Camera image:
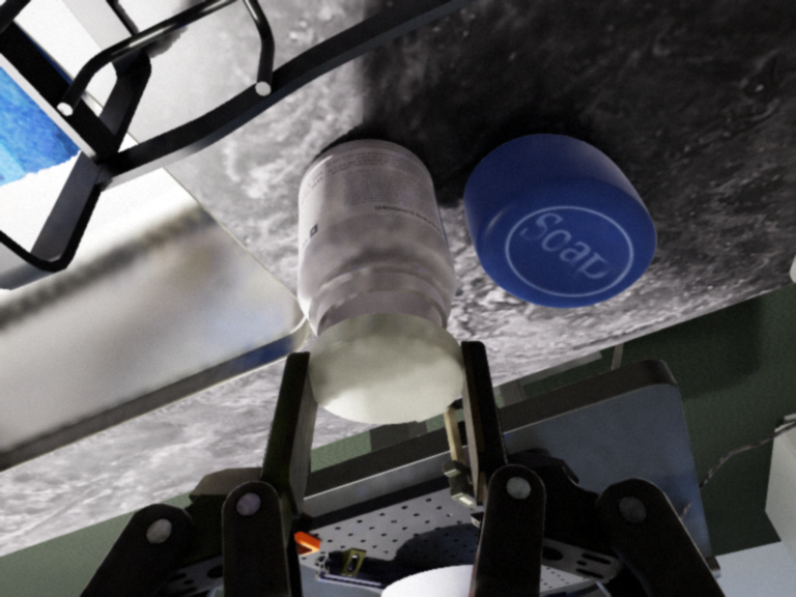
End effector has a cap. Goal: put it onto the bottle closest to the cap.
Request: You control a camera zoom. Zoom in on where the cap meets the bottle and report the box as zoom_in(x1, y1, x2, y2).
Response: zoom_in(250, 200, 530, 480)
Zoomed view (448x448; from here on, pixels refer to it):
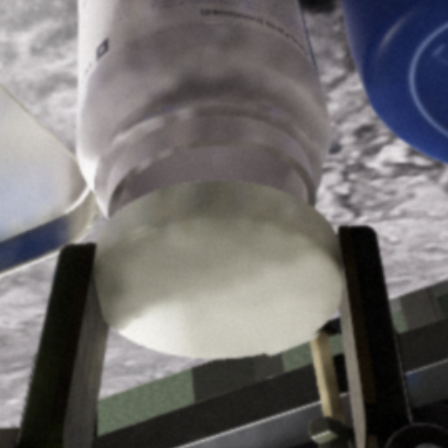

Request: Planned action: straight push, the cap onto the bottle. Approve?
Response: No. Swing the cap's rear end 5° right, pivoting on its leading end. Shift the cap 4.5 mm to the near side. Then push it straight on.
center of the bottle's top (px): [213, 211]
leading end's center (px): [217, 260]
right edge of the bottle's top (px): [317, 199]
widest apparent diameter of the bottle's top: 211 px
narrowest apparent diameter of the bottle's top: 130 px
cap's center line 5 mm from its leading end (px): [218, 283]
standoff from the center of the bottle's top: 7.4 mm
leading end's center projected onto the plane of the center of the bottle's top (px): [214, 226]
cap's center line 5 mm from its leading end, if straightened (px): [220, 283]
